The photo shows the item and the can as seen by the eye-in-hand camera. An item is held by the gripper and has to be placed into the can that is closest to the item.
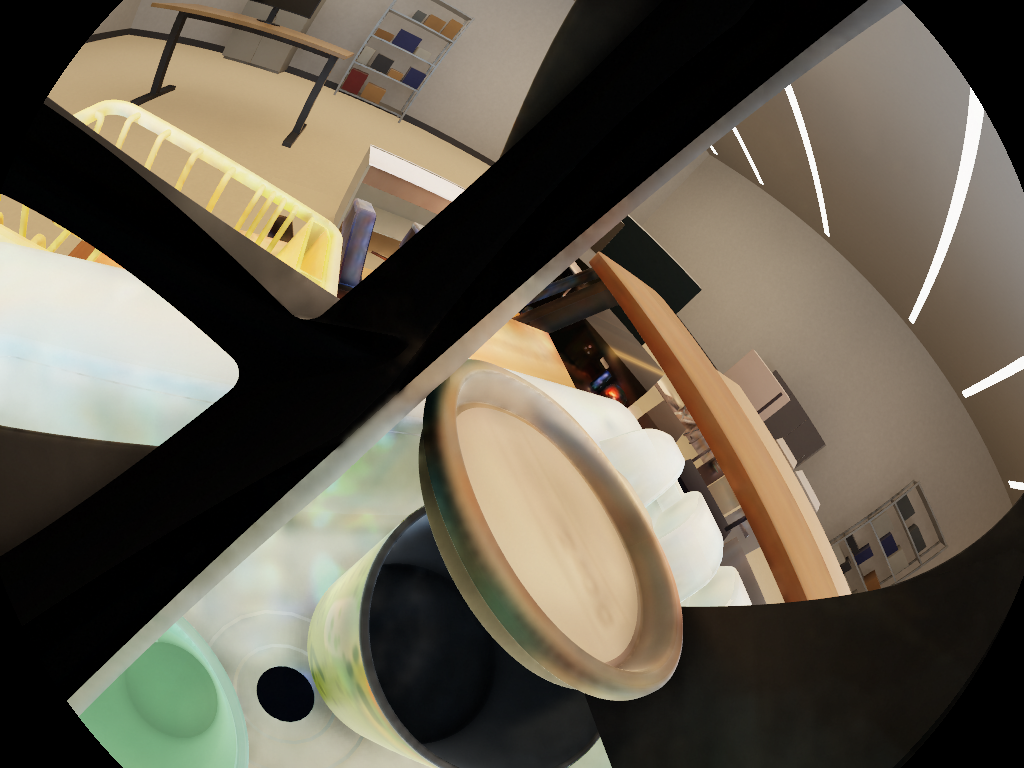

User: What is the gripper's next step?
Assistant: Tilt the item's back end 4° down in the image and 14° toward the camera, pivoting on its leading end. Shift the item 16.1 mm down in the image and 3.7 mm toward the camera. Then slide it straight in.
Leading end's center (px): (551, 527)
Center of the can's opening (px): (521, 631)
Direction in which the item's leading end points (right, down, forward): [-0.72, 0.63, 0.31]
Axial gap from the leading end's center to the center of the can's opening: 15.0 mm
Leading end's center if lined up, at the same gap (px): (576, 615)
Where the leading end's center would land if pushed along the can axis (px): (503, 554)
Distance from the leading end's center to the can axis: 16.6 mm
